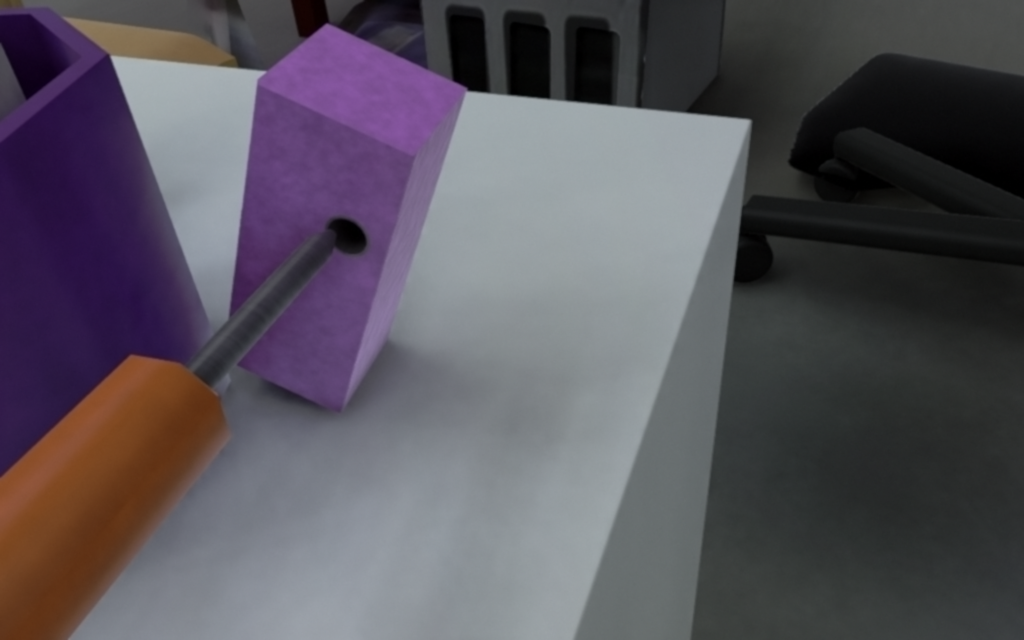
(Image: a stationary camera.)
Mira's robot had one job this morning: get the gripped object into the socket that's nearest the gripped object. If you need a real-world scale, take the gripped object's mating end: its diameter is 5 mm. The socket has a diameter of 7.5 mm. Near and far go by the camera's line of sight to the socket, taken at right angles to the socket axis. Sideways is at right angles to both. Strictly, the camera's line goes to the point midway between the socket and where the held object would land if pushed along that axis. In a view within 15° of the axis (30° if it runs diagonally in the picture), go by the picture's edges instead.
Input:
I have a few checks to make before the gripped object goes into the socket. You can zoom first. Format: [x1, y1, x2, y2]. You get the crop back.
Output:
[190, 130, 410, 350]
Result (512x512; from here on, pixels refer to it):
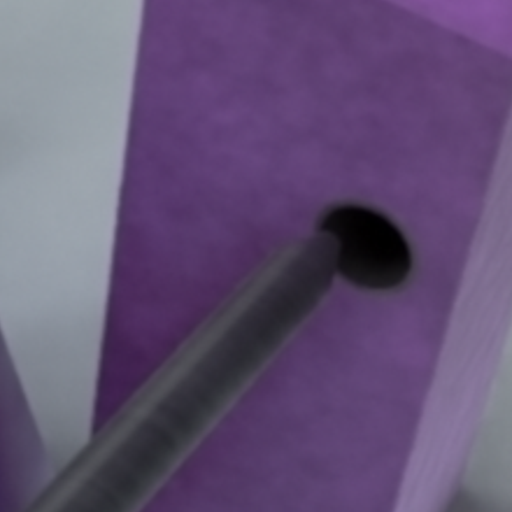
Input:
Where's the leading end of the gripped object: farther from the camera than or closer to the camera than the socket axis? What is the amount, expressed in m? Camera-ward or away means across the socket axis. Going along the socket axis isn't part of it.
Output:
0.002 m closer
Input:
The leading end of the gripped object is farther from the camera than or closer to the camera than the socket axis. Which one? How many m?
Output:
0.002 m closer
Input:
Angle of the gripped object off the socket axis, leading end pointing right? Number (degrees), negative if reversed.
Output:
2
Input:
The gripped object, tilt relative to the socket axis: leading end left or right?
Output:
right
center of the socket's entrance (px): (365, 248)
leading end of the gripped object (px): (331, 240)
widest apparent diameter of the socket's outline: 101 px
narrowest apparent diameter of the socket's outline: 71 px
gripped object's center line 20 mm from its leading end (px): (193, 389)
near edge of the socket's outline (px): (388, 219)
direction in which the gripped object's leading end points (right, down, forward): [0.29, -0.57, 0.77]
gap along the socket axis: 0.004 m
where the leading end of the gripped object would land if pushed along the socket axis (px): (353, 213)
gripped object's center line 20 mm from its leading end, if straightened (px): (197, 403)
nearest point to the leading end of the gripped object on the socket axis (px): (344, 274)
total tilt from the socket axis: 3°
